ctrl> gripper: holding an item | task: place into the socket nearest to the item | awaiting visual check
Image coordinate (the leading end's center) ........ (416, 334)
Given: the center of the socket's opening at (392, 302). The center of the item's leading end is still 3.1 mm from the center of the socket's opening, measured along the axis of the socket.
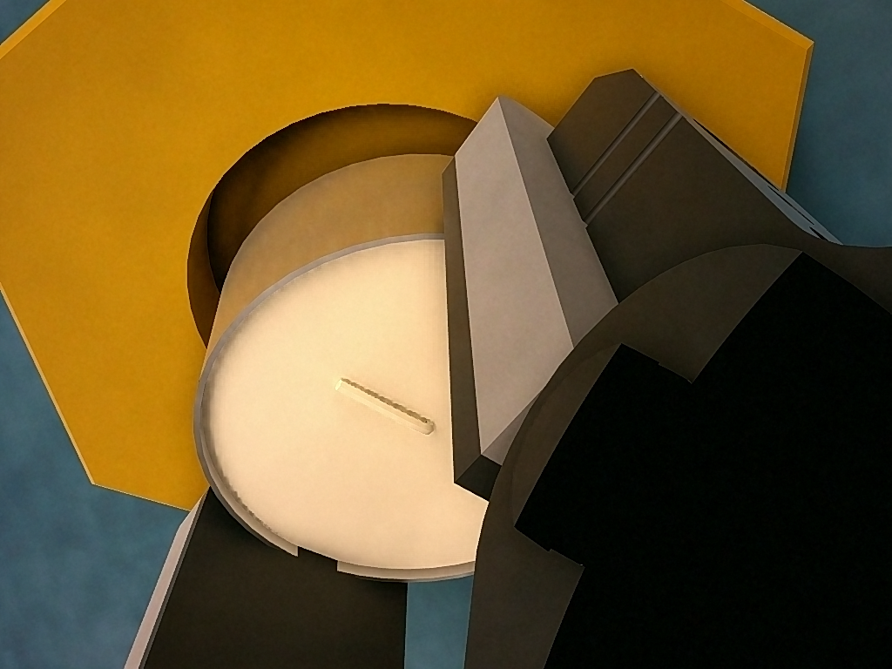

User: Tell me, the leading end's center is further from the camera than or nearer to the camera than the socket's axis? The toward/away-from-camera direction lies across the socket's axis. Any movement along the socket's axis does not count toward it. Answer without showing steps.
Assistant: further
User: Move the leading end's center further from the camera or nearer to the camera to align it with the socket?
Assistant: nearer
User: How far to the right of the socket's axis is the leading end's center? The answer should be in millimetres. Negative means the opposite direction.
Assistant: 2.4
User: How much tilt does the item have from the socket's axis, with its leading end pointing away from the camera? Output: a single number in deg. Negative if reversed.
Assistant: 0
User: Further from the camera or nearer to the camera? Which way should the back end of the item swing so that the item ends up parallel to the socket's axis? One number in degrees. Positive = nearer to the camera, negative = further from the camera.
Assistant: 0
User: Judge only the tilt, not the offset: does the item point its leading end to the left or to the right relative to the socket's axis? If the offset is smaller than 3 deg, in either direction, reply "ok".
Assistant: left
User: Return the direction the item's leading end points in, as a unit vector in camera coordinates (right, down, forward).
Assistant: [-0.10, -0.57, 0.81]
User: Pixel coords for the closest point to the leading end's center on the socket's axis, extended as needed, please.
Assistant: (391, 319)
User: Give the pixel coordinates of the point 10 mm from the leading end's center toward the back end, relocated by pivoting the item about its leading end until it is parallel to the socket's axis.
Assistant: (417, 398)
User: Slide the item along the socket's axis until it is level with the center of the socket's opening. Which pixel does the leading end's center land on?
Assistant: (416, 317)
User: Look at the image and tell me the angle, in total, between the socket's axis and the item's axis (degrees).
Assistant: 4
